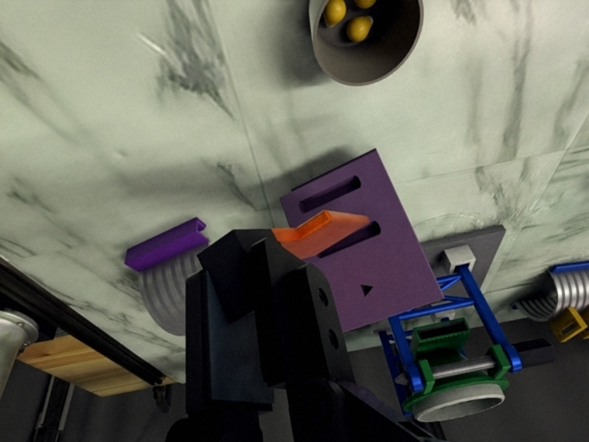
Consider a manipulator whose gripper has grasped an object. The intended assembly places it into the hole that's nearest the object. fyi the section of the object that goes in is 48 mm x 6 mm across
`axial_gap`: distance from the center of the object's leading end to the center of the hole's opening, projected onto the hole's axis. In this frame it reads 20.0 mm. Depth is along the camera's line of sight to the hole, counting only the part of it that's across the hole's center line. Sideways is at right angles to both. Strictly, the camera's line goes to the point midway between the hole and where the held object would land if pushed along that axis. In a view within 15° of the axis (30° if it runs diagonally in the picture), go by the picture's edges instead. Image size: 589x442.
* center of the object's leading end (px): (339, 236)
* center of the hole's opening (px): (346, 239)
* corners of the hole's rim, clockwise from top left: (313, 246), (376, 219), (382, 232), (318, 259)
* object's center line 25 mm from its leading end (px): (330, 237)
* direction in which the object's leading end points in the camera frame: [0.36, 0.01, 0.93]
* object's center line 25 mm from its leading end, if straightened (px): (329, 230)
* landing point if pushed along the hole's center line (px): (346, 239)

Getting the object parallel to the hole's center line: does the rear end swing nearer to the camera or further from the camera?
further

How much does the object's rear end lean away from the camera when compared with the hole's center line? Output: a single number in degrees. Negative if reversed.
-5

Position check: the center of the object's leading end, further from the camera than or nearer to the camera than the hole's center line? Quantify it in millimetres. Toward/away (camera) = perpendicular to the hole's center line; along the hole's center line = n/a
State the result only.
0.4 mm further

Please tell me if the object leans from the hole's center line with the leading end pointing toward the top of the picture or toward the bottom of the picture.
up

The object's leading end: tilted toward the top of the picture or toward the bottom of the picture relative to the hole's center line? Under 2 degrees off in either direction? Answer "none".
up

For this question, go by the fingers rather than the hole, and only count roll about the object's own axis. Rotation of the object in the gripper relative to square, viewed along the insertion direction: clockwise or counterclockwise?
Counterclockwise

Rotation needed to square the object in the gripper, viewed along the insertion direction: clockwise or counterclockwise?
Clockwise

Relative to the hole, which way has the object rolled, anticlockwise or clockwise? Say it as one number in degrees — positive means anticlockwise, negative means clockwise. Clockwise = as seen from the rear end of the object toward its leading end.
8

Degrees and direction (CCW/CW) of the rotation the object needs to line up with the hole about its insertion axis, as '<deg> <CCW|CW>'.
8 CW
